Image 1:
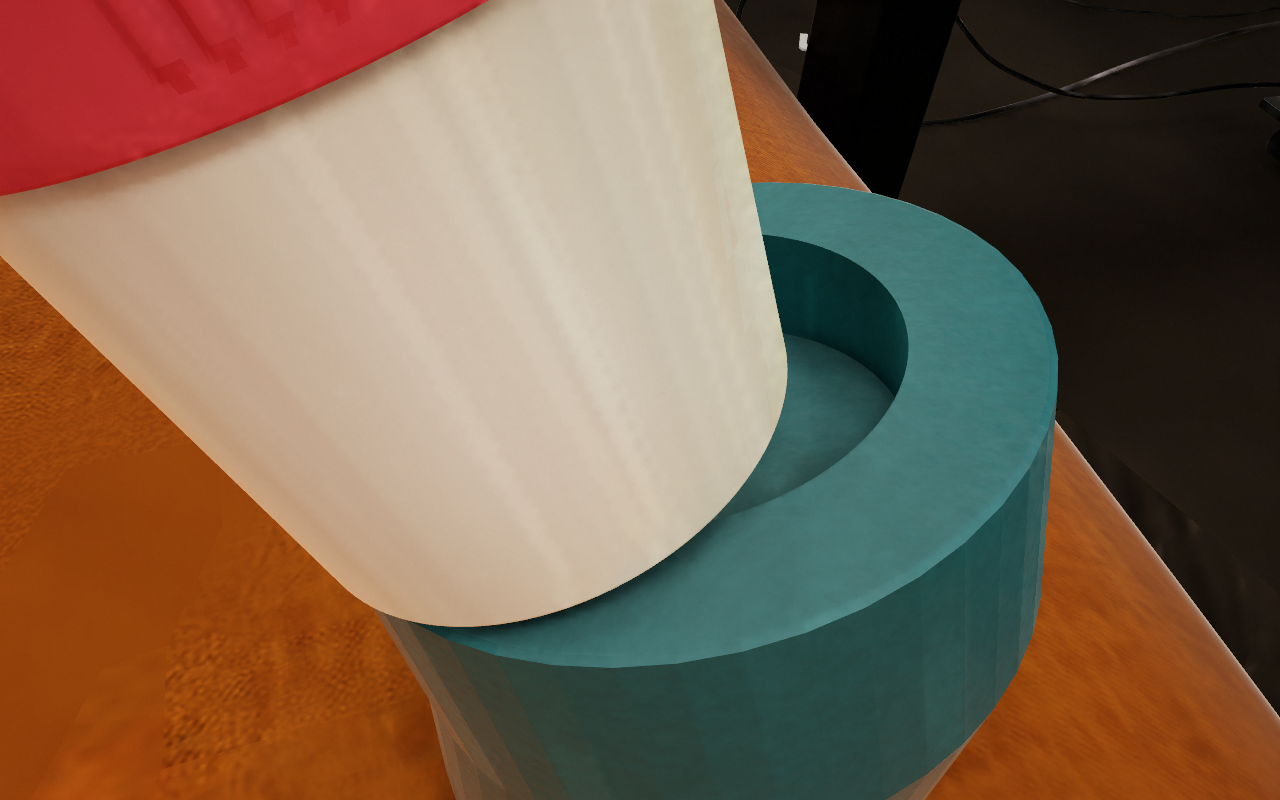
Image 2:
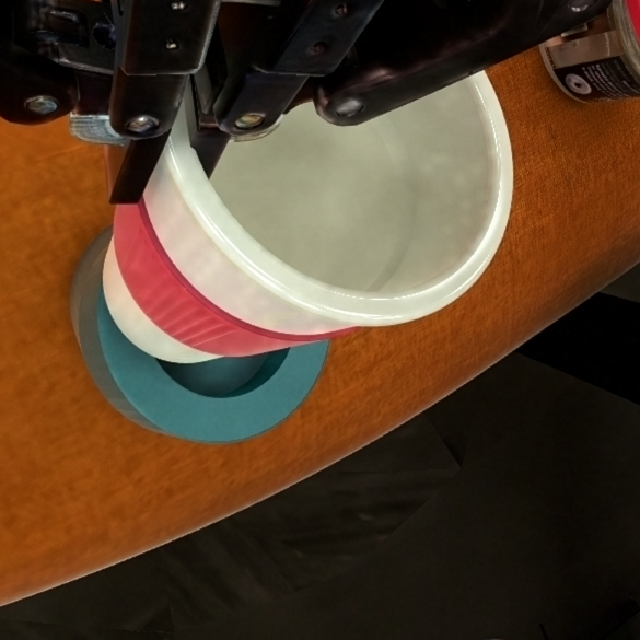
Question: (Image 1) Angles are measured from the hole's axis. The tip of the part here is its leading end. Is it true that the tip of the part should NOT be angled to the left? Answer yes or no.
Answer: no
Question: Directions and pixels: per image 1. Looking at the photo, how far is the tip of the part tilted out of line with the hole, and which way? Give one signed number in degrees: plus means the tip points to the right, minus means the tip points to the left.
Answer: 7°
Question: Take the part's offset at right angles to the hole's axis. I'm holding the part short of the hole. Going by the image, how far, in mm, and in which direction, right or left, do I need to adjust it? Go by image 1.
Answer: 19.5 mm, right
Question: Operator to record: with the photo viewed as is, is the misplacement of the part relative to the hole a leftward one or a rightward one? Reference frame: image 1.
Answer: Leftward
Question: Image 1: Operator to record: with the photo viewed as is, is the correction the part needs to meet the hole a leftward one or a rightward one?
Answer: Rightward
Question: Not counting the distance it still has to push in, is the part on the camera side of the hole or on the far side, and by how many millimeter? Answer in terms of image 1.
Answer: On the camera side, 13.6 mm.
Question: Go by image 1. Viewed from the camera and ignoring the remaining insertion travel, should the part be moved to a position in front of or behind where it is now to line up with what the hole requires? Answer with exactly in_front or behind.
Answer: behind
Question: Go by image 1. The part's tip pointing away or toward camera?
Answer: away
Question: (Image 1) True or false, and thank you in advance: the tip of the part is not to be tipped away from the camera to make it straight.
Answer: True
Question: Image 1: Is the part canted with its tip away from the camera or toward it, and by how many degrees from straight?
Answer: Tip away from the camera, 2°
